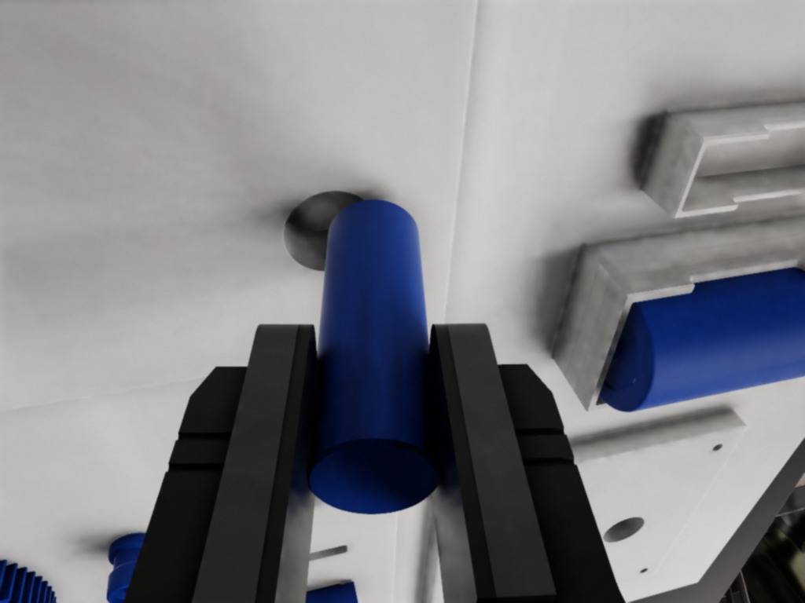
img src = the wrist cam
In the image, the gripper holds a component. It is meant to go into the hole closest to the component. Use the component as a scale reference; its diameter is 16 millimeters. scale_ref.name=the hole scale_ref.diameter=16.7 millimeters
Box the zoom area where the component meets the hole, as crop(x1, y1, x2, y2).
crop(210, 100, 670, 560)
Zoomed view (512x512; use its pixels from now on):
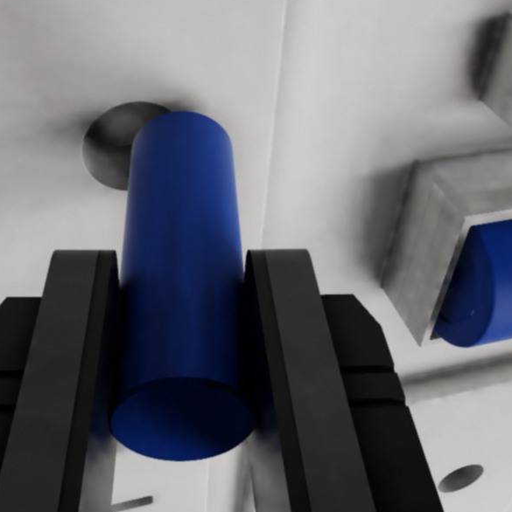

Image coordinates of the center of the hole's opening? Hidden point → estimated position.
[135, 148]

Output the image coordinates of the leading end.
[182, 152]

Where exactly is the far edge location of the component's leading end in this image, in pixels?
[194, 189]

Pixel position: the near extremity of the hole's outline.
[118, 105]

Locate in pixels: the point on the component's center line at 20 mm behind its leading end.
[182, 238]

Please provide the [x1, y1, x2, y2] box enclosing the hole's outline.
[82, 102, 186, 190]

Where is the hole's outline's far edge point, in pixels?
[150, 187]

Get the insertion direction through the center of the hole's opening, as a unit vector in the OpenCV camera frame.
[-0.26, -0.63, 0.73]

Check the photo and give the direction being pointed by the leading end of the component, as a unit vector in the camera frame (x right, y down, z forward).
[-0.03, -0.67, 0.74]

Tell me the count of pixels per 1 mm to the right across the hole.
6.2

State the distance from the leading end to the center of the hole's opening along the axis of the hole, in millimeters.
3.0 mm

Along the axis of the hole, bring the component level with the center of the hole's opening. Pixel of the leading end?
[178, 142]

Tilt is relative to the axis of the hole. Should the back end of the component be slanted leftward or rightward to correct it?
It should be slanted rightward.
